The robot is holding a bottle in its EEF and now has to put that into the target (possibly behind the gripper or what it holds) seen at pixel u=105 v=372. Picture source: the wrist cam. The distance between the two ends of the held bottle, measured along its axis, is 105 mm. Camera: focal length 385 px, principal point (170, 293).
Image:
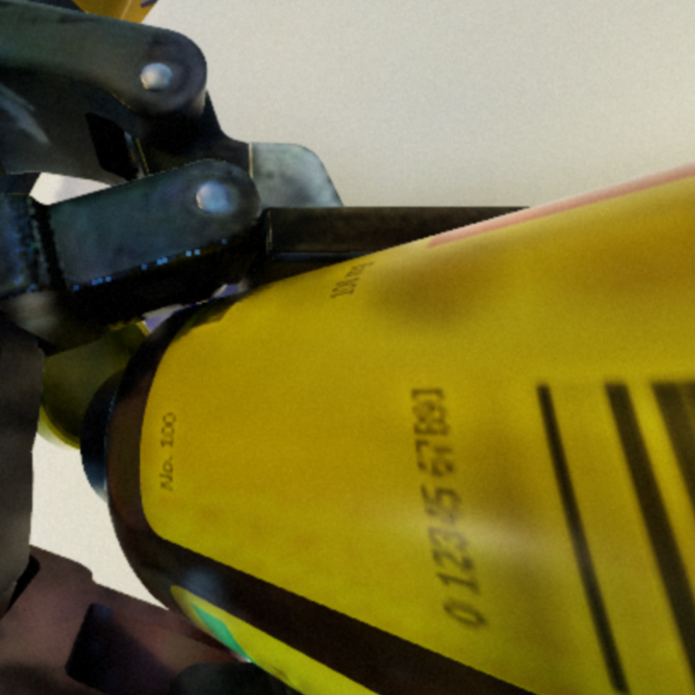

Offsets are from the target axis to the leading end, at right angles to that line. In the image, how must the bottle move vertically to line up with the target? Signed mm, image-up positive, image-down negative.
+15.0 mm

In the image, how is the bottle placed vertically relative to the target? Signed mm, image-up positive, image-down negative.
-15.0 mm
